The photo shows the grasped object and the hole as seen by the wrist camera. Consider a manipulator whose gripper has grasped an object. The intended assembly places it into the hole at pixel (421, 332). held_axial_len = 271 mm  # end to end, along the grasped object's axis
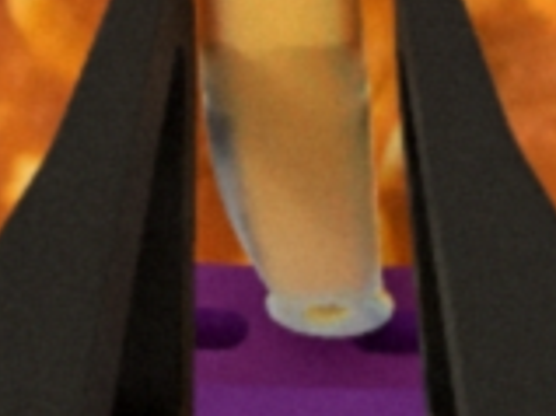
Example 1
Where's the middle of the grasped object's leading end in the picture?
(333, 329)

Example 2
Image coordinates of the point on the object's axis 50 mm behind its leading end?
(311, 192)

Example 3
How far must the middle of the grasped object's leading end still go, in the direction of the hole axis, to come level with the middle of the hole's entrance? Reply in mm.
2.8 mm

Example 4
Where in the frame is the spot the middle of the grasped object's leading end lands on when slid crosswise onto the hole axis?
(421, 324)

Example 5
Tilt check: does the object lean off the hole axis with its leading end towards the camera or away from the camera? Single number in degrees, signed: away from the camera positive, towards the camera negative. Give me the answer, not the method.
9

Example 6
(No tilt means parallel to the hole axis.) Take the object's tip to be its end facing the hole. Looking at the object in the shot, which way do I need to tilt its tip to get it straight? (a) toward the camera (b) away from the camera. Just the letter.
a

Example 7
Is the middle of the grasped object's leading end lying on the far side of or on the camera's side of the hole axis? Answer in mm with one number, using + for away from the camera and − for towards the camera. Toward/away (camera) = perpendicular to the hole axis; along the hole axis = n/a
0.2

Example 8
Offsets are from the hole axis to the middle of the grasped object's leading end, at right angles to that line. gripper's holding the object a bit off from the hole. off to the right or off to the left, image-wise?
to the left

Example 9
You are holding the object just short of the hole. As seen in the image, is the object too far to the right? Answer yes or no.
No
